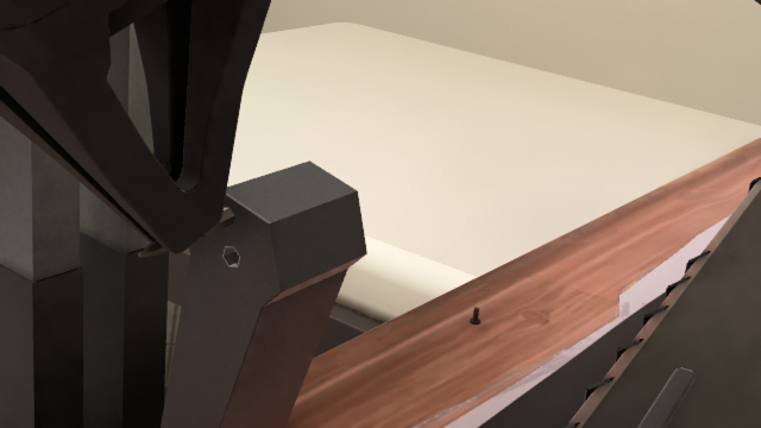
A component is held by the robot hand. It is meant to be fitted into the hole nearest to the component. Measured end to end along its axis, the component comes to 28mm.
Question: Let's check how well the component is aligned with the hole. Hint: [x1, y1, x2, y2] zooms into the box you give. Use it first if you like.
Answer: [90, 100, 290, 300]
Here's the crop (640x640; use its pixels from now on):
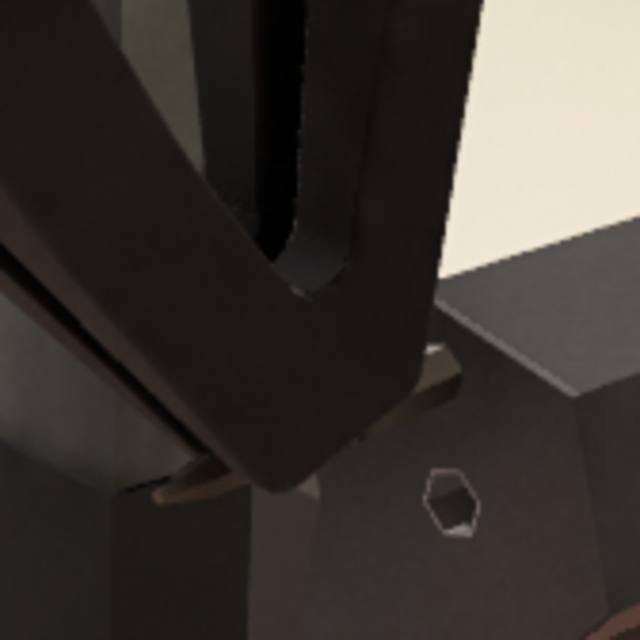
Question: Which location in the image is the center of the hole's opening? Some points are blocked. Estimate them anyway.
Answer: (451, 502)
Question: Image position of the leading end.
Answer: (440, 371)
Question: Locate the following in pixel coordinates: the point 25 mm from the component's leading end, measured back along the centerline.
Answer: (190, 483)
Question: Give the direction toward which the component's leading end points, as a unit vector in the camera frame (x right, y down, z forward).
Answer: [0.56, -0.30, 0.77]
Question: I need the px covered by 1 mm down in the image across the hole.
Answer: 13.5
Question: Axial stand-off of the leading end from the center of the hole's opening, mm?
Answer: 3.0 mm
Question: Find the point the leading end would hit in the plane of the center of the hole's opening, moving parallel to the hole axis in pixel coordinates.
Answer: (469, 361)
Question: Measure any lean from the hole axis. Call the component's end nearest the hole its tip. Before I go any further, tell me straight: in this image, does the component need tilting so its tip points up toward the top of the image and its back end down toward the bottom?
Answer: No
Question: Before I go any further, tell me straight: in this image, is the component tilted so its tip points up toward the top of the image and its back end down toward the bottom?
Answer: Yes
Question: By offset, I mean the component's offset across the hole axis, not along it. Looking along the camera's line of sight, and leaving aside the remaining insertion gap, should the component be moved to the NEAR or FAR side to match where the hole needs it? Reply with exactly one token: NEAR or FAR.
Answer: FAR
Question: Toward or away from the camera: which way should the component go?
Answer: Away from the camera
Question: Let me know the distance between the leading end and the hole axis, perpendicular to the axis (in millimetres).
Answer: 11.6 mm
